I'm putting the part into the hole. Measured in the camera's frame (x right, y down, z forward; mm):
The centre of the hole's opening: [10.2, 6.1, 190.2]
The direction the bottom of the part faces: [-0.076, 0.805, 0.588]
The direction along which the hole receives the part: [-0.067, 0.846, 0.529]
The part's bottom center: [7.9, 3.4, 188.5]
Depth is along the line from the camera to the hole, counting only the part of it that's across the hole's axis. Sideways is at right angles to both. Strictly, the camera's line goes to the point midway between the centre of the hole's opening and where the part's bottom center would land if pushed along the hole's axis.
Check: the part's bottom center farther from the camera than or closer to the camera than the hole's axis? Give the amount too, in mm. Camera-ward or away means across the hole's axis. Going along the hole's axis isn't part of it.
0.3 mm closer
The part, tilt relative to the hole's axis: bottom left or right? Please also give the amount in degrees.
0.9 deg left
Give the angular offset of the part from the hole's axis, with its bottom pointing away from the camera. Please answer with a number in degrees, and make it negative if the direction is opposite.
+4.1
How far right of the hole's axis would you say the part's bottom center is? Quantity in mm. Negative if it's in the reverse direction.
-2.5
